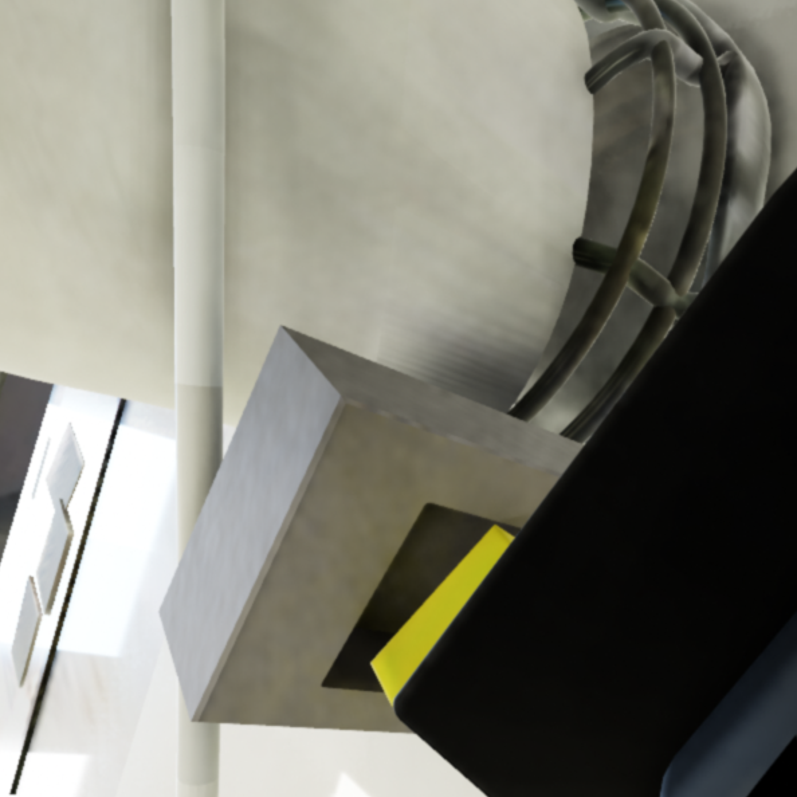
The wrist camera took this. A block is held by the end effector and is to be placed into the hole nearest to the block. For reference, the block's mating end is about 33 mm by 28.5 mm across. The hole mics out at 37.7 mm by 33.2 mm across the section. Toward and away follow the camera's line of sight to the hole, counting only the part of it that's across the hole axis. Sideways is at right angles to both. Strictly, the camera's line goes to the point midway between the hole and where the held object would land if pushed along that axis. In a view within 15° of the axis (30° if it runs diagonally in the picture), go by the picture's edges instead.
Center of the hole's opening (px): [467, 614]
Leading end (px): [496, 628]
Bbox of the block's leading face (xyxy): [368, 518, 609, 720]
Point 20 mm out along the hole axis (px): [529, 697]
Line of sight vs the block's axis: 46°
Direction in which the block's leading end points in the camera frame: [-0.43, -0.49, 0.75]
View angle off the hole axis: 47°
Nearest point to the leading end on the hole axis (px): [470, 619]

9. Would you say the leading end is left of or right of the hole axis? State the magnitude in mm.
Right, 2.4 mm

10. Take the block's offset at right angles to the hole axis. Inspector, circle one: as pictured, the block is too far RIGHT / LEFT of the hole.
Right

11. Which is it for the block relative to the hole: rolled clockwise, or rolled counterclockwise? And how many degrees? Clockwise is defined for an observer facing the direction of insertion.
Clockwise, 14°

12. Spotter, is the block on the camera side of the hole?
No

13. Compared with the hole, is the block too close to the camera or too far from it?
Too far

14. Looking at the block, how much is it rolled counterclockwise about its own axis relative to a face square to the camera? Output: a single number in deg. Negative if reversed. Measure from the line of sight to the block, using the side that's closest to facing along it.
18

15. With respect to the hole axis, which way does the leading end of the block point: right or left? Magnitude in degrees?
Right, 1°

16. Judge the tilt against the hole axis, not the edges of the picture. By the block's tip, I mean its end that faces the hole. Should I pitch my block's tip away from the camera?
No.

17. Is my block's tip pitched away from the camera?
Yes.
